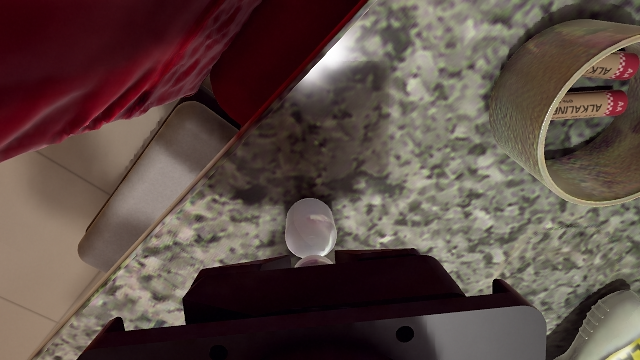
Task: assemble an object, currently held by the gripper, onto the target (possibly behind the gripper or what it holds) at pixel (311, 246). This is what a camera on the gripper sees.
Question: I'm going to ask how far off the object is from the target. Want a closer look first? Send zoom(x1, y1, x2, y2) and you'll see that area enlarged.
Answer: zoom(250, 200, 370, 320)
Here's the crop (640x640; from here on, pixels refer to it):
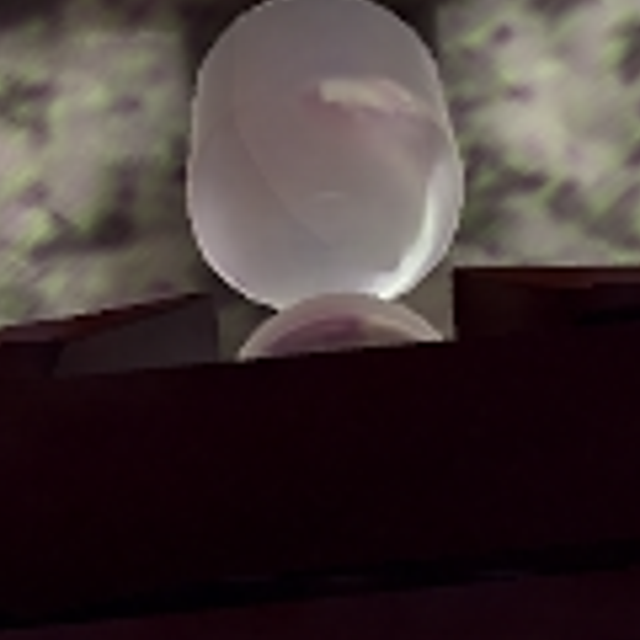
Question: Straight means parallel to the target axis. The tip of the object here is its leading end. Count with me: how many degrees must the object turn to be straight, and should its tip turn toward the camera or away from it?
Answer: 29 degrees, toward the camera.
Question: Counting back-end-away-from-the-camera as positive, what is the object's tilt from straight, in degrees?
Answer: -29 degrees
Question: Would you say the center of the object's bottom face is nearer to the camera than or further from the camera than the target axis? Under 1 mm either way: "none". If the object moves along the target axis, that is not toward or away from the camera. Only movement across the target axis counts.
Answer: none
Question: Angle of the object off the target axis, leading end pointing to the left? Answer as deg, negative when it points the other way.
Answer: 0
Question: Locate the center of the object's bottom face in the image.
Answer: (345,413)
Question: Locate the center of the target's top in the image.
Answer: (330,247)
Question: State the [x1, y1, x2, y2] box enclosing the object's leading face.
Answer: [222, 289, 469, 538]
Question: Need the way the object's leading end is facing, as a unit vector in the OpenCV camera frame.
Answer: [-0.02, 0.03, 1.00]
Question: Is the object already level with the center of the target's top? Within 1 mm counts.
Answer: No
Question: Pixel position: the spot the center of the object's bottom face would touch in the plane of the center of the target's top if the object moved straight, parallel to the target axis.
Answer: (331,246)
